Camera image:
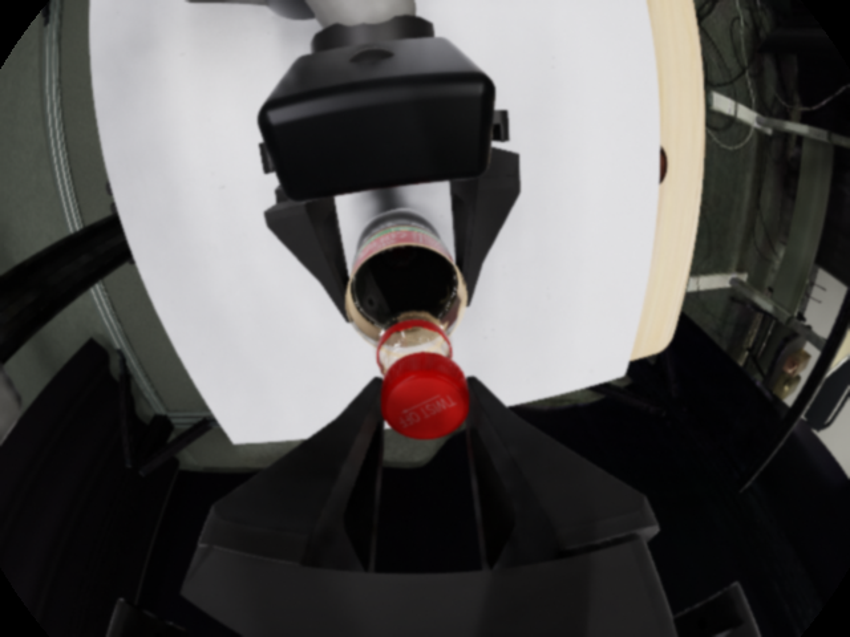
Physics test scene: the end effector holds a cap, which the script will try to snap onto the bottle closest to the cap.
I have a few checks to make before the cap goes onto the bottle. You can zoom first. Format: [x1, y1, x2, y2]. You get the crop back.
[360, 340, 510, 490]
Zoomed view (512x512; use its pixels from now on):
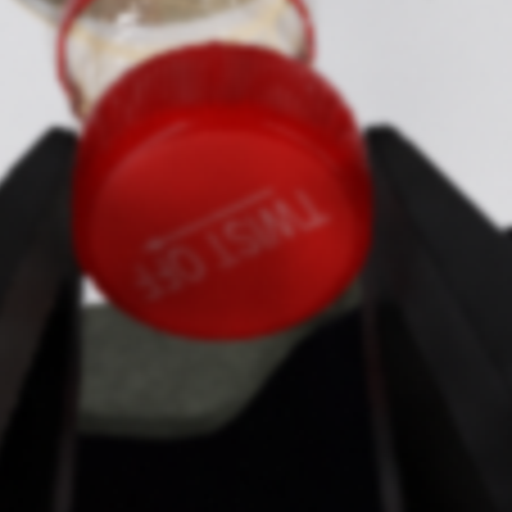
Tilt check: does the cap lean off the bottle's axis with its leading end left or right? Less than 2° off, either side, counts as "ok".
right
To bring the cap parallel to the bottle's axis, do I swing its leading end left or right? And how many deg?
5° left
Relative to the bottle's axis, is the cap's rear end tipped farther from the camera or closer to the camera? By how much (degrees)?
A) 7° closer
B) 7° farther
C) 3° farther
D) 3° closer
A
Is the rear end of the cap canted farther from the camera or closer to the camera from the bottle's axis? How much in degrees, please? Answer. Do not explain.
7° closer
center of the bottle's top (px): (196, 125)
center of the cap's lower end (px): (220, 163)
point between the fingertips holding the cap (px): (220, 173)
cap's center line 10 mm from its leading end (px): (222, 223)
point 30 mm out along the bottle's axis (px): (229, 339)
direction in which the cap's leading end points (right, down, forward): [-0.02, -0.40, 0.92]
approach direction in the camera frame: [-0.11, -0.50, 0.86]
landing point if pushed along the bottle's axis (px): (213, 123)
